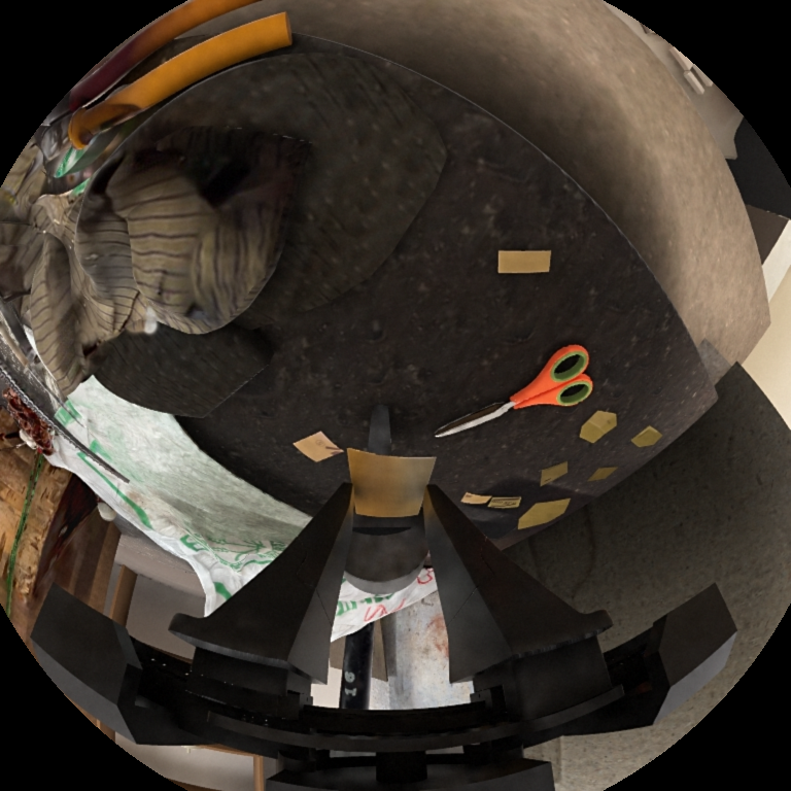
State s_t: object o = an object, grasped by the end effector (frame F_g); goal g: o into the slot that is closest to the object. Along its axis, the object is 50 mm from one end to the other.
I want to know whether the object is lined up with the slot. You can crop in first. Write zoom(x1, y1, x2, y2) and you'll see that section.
zoom(320, 430, 460, 570)
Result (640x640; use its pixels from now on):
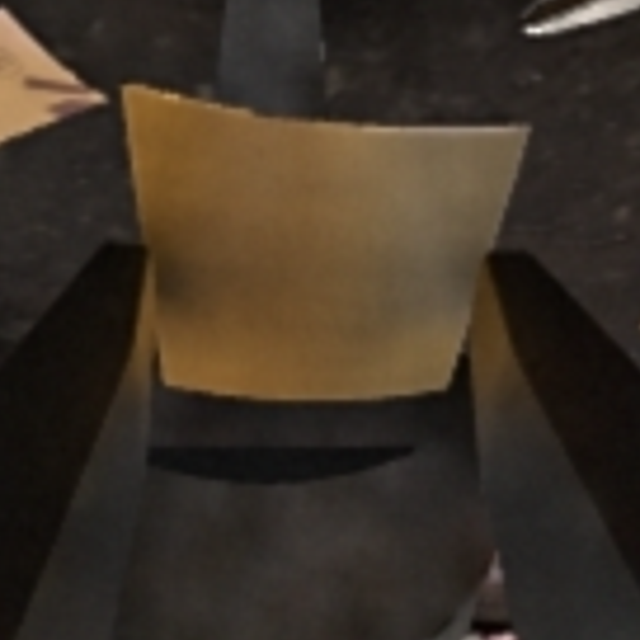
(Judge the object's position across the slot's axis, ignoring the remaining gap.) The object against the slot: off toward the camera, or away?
away
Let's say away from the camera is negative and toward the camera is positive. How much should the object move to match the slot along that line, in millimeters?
+3.6 mm
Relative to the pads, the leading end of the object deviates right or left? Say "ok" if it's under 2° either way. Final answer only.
Right
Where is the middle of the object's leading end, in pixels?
[306, 395]
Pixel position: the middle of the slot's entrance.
[265, 465]
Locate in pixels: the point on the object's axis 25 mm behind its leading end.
[304, 273]
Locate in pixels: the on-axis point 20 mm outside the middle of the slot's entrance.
[256, 386]
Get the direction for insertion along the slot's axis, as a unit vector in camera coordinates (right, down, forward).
[-0.01, 0.72, 0.69]
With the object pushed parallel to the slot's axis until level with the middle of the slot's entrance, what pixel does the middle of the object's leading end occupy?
[307, 431]
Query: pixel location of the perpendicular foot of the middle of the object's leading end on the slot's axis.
[261, 431]
